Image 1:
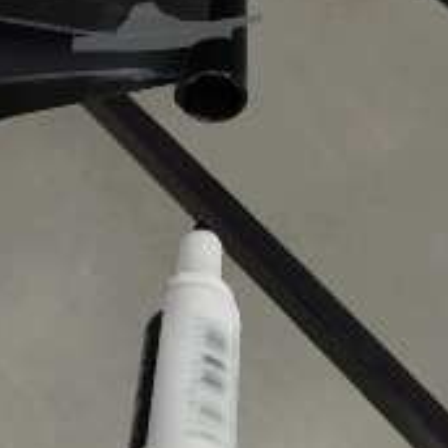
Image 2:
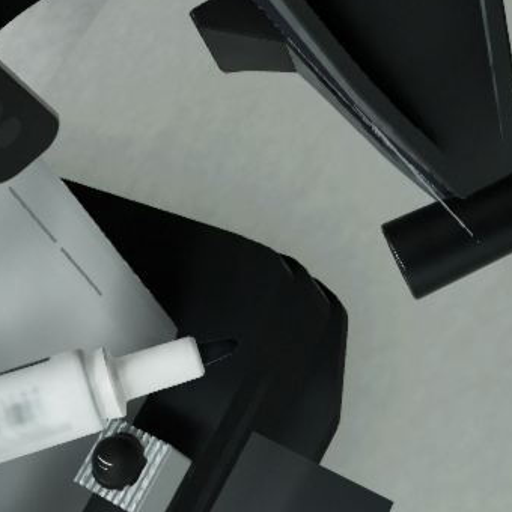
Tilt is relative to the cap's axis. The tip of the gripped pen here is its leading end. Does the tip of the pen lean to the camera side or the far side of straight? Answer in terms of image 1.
It leans to the far side, by 14°.

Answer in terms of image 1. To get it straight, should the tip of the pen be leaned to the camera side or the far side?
Lean it 14° to the camera side.

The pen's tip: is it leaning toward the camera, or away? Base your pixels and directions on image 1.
away

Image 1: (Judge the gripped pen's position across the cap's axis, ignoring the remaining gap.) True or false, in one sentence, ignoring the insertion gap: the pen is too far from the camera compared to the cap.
True, it is too far from the camera.

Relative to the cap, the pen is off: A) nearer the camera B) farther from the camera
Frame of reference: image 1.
B

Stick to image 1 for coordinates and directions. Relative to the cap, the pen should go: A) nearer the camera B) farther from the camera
A
